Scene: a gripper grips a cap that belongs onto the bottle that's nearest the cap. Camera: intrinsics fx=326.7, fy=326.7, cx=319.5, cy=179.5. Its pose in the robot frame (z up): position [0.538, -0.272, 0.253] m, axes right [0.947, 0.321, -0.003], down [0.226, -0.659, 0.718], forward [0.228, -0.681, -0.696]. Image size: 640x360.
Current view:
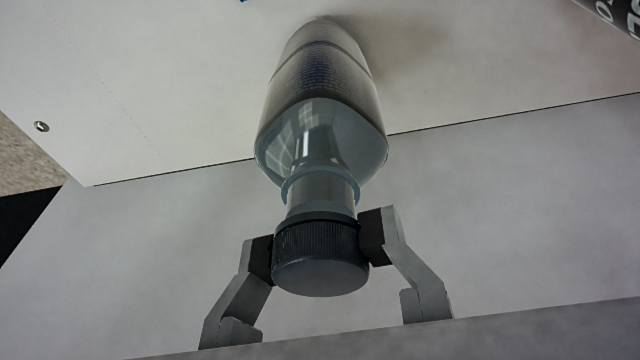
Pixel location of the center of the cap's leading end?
[320, 237]
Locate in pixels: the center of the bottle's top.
[320, 223]
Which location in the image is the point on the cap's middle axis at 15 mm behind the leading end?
[320, 270]
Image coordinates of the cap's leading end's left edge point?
[274, 237]
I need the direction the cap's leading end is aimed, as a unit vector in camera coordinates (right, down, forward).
[0.00, -0.77, 0.64]
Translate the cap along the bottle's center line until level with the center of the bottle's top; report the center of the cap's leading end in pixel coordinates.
[320, 216]
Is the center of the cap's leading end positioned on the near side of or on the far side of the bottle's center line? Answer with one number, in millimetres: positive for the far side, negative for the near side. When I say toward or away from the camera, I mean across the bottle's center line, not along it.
-5
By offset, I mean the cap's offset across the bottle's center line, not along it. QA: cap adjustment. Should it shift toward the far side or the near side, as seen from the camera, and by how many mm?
Far side, 5 mm
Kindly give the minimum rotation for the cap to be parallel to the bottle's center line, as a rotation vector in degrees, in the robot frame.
[-4, -1, 0]
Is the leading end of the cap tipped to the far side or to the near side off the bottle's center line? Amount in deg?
Near side, 4.3 degrees
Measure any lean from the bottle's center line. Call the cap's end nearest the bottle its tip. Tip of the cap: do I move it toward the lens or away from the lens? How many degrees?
Away from the lens, 4.3°
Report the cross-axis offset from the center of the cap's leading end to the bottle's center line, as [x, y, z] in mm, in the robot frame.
[1.6, -4.8, 0.0]
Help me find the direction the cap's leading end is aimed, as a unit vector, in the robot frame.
[-0.03, 0.07, -1.00]
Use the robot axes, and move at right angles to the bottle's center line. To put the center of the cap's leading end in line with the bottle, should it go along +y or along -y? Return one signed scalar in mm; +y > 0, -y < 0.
-5
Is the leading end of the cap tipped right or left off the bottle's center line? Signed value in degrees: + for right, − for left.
-0.1
